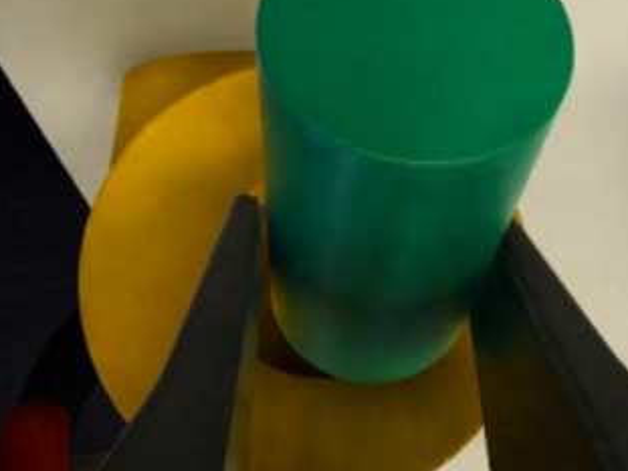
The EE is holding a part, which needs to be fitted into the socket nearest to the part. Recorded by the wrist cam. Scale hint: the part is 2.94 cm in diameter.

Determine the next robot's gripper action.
Swing the part's back end 7° right and 13° down in the image, pivoting on its leading end. Shift the part 6.9 mm left and 3.1 mm up in the image. Then push it straight in.
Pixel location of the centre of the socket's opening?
(321, 269)
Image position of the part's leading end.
(372, 286)
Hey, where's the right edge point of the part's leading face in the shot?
(470, 286)
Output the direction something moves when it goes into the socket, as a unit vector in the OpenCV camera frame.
[-0.28, 0.28, 0.92]
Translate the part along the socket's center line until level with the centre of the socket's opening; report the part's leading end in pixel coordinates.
(365, 292)
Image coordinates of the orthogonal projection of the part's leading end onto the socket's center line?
(326, 263)
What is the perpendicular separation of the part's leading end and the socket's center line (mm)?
7.5
